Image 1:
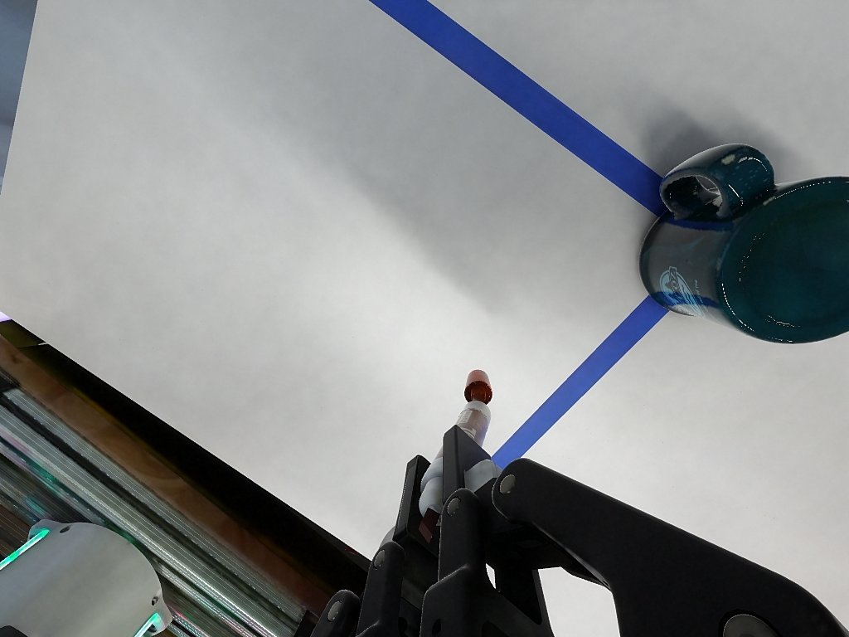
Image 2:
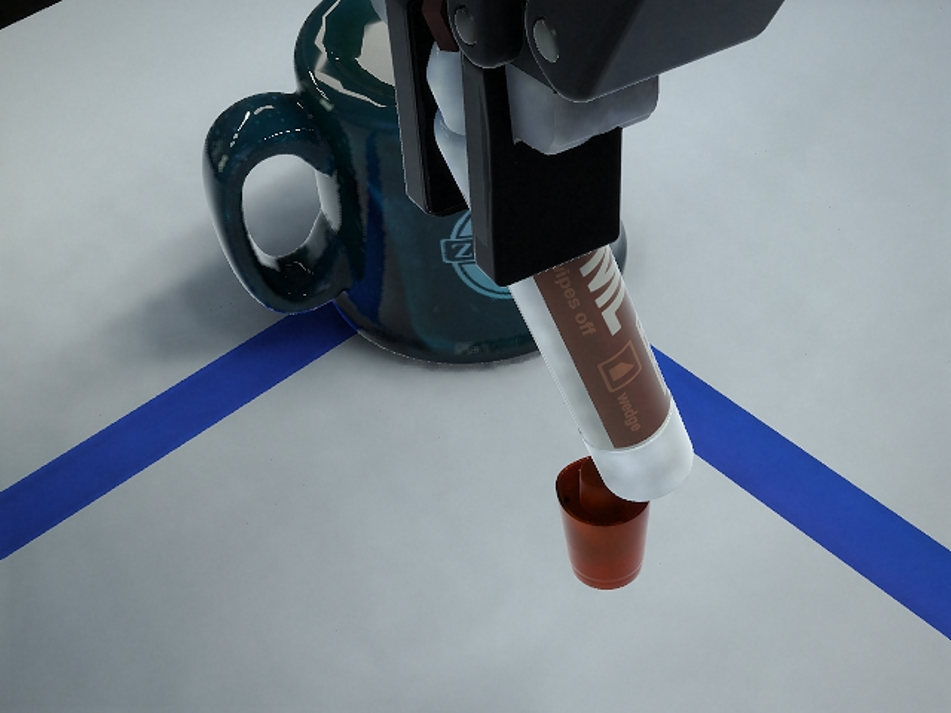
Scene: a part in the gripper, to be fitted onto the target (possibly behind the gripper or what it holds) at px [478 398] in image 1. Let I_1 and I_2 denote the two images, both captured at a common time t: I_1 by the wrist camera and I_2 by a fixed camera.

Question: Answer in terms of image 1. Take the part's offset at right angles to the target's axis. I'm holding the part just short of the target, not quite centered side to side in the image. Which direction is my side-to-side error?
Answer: Leftward.
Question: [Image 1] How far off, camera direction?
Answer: 8.4 mm too far from the camera.
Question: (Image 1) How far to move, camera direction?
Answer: 8.4 mm toward the camera.
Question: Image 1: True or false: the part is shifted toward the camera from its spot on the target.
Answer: False
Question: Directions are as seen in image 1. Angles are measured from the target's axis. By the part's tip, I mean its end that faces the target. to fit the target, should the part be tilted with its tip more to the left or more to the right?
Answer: left
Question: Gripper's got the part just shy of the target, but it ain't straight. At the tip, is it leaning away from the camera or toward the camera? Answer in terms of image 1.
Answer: Away
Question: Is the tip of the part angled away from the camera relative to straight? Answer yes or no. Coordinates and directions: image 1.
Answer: yes
